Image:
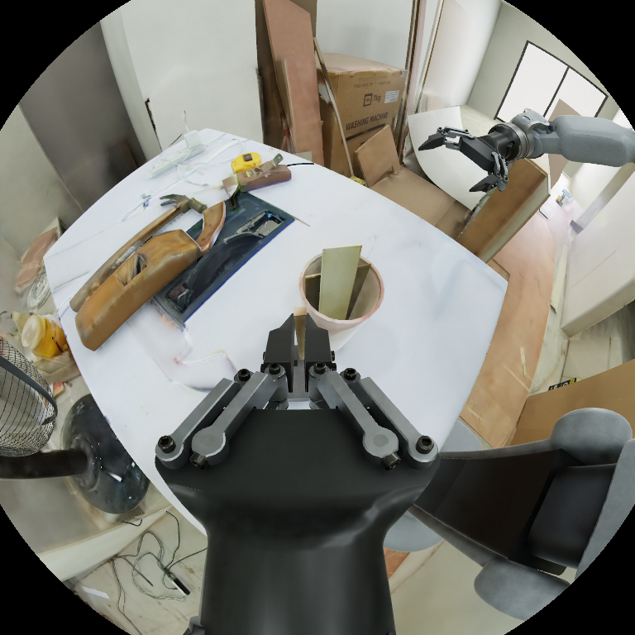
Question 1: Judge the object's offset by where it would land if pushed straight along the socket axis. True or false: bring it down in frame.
True
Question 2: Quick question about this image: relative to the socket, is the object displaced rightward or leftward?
It's displaced rightward.
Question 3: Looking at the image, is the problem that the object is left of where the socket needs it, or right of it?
It's right of it.
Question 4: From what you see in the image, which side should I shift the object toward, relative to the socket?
The left
